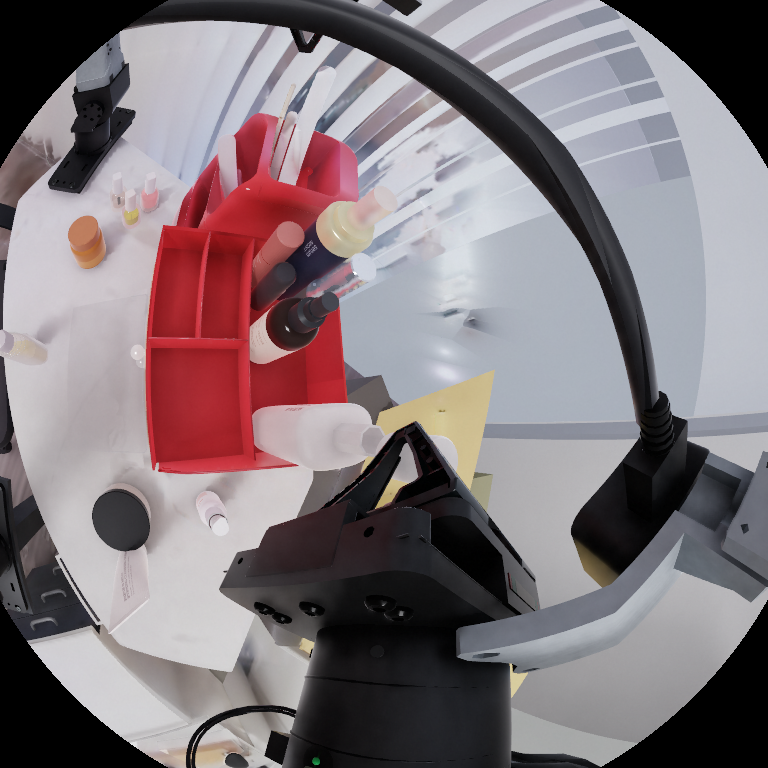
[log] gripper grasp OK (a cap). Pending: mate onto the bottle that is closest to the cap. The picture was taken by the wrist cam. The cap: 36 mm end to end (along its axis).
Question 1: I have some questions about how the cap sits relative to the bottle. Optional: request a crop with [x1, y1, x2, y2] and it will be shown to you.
[330, 390, 430, 490]
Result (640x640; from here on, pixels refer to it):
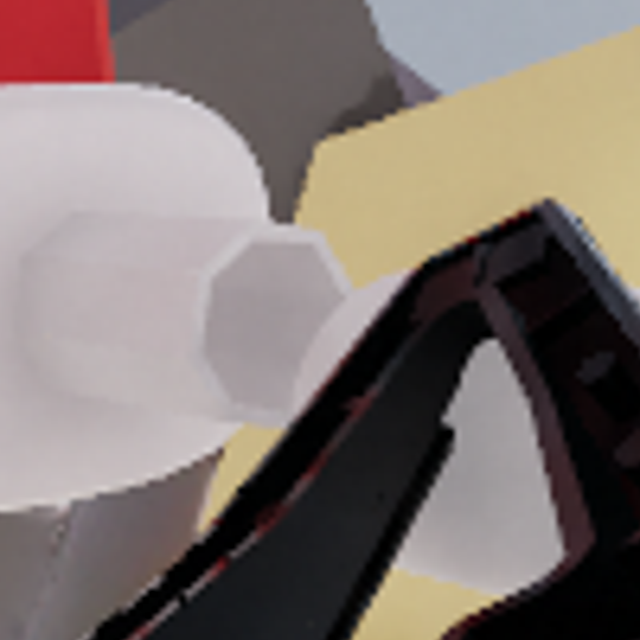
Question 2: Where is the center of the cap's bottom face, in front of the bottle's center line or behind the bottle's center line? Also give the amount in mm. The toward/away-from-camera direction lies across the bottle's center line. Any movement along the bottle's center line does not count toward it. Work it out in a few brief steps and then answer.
Leading end at x=418, y=419, bottle at x=276, y=325
Gap along the axis ≈ 21.8 mm
Pushed straight on, it lands at x=263, y=394
Its miss has a component of 3.8 px toward the viewer
Scale that way ≈ 8.29 px/mm
Offset = 3.8 / 8.29 = 0.5 mm
Answer: in front, 0.5 mm
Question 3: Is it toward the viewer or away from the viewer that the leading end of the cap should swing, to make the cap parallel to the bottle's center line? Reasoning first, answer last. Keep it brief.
Leading end at x=418, y=419
10 mm back along its center line: x=488, y=431
If it were straight, that would be at x=499, y=431
The difference has a component of 10.2 px toward the viewer
At about 8.6 px/mm, that's 10.2 / 8.6 = 1.2 mm
Its rear end leans asin(1.2 / 10) = 7° that way, so its leading end points away from the viewer
Answer: toward
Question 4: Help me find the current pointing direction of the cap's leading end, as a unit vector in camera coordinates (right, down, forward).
[-0.55, 0.09, 0.83]
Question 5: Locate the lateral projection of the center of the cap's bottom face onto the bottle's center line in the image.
x=432, y=342
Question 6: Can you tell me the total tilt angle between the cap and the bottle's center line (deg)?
7°
